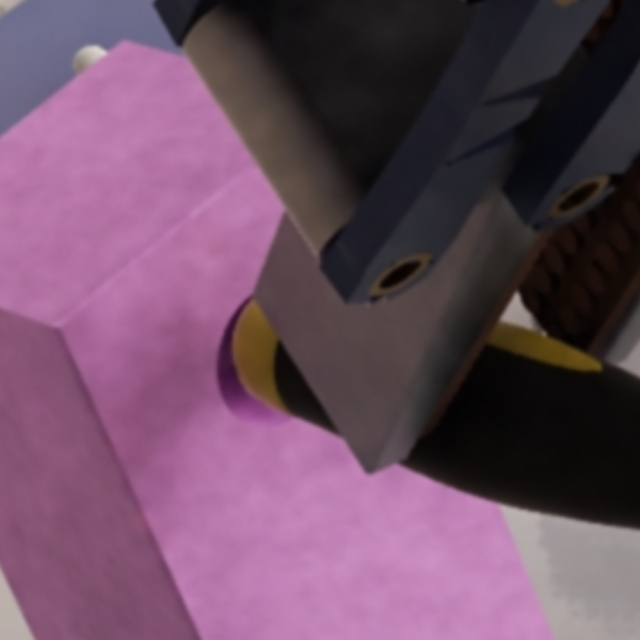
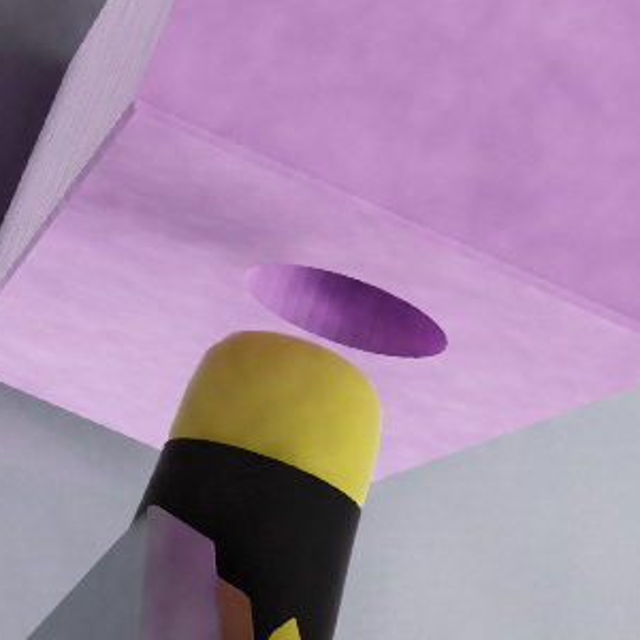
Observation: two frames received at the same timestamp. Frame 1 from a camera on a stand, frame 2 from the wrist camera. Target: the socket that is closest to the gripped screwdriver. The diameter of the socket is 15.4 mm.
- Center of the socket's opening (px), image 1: (274, 355)
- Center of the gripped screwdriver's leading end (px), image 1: (265, 336)
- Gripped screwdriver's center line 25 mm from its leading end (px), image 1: (431, 390)
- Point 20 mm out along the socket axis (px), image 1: (403, 399)
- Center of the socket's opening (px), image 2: (344, 312)
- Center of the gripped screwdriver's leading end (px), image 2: (303, 349)
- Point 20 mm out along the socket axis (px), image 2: (256, 579)
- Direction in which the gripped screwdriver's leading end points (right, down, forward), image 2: [0.33, -0.85, 0.41]
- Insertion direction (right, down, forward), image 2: [0.34, -0.85, 0.41]
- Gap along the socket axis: 5.9 mm
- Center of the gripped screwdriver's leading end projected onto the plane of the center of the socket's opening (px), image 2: (330, 271)
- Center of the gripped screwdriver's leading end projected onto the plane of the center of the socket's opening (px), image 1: (228, 323)
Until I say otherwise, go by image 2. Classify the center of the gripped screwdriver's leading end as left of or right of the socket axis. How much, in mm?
1.8 mm left
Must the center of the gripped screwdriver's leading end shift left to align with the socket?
No
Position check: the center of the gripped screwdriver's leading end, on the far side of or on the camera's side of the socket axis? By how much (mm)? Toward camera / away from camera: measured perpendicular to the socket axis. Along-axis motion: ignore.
7.3 mm to the camera's side
